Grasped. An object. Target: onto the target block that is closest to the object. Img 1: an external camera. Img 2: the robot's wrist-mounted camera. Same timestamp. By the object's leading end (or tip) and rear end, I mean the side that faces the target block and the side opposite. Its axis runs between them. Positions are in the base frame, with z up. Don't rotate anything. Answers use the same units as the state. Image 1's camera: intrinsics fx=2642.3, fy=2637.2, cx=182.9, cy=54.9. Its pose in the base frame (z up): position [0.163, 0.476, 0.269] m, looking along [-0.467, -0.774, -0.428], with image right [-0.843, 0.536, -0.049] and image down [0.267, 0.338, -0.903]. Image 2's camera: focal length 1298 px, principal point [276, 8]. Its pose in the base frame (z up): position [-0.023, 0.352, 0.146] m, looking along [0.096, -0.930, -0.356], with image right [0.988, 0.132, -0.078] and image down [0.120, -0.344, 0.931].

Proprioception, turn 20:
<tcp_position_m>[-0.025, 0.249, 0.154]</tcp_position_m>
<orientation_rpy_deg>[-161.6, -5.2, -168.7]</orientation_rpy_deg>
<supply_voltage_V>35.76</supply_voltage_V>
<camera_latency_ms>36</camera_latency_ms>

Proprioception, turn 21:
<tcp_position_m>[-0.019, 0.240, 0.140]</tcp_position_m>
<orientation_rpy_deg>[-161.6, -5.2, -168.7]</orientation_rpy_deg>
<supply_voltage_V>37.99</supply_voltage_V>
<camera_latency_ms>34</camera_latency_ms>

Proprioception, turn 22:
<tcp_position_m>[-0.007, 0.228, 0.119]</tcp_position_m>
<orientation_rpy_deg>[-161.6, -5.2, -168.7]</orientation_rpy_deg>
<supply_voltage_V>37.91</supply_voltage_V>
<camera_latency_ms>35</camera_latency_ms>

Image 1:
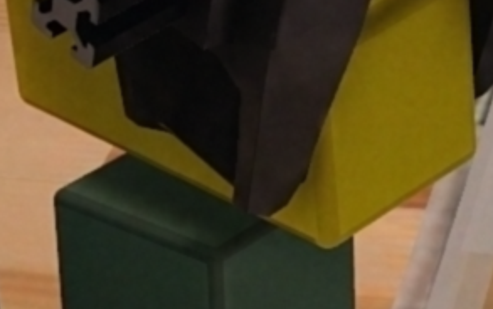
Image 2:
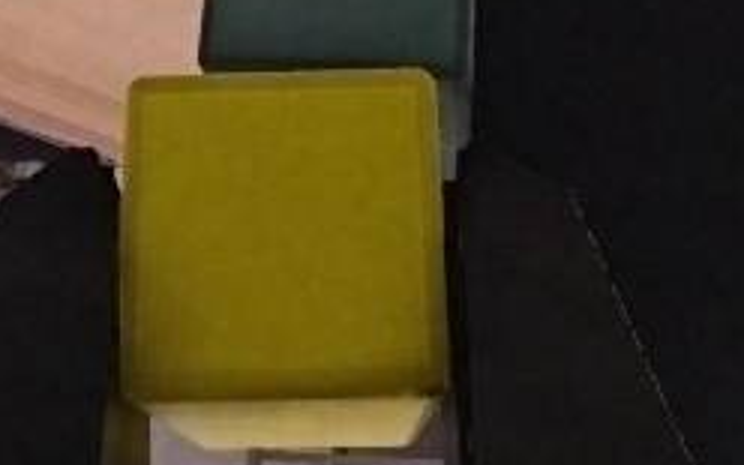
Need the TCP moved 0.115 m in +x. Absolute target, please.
[0.108, 0.228, 0.119]

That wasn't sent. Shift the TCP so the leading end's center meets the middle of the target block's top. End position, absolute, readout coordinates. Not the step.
[-0.001, 0.227, 0.113]

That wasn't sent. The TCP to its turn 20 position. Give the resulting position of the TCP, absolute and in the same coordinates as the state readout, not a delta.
[-0.025, 0.249, 0.154]
